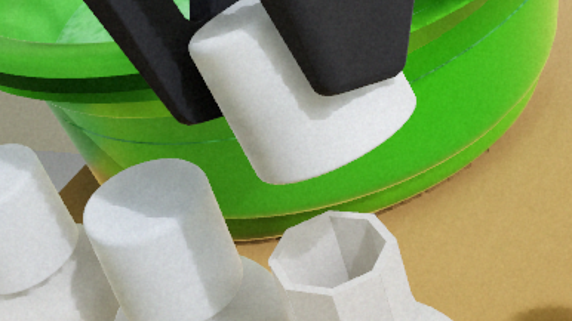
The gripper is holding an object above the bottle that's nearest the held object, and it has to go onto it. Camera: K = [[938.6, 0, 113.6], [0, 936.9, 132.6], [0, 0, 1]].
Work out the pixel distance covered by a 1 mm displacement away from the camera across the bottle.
4.1
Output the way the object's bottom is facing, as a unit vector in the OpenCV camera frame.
[0.51, 0.84, 0.20]
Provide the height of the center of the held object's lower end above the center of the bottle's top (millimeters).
19.4
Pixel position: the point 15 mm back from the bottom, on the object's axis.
(287, 49)
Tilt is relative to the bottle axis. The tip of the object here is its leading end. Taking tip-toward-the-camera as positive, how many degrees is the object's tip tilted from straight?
15 degrees
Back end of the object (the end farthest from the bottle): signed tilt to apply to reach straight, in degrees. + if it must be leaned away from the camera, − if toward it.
-15°
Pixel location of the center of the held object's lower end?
(335, 137)
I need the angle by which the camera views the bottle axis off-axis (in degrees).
50
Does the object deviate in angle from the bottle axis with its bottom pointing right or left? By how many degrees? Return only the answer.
11 deg right
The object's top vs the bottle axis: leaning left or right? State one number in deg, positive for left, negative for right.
+11
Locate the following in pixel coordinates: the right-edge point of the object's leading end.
(415, 97)
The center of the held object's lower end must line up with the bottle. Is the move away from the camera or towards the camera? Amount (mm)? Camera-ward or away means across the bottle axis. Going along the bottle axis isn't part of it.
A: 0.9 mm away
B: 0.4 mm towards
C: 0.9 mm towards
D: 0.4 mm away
C
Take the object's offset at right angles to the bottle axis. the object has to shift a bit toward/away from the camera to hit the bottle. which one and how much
toward, 0.9 mm
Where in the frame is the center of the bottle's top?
(330, 250)
